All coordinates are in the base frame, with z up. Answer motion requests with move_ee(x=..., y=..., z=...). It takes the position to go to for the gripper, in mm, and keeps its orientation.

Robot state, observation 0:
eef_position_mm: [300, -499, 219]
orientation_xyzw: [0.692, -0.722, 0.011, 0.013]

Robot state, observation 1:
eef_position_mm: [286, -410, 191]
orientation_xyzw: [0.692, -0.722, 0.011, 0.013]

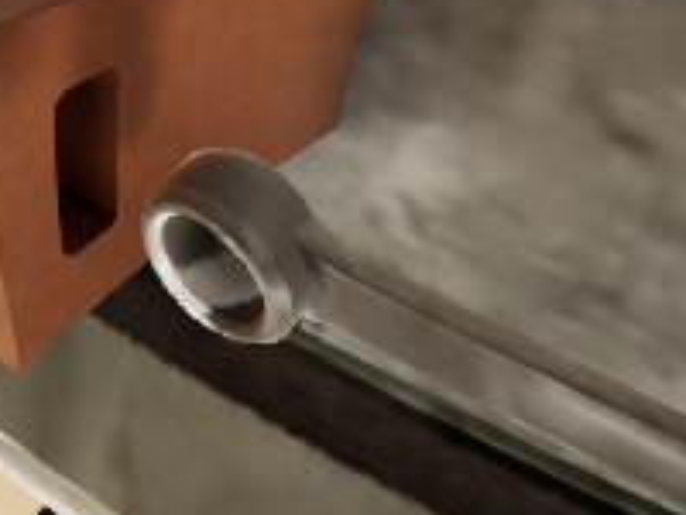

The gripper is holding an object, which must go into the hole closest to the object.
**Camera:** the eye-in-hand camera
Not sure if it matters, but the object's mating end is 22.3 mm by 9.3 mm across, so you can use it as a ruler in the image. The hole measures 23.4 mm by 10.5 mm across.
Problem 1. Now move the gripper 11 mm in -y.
move_ee(x=286, y=-421, z=191)
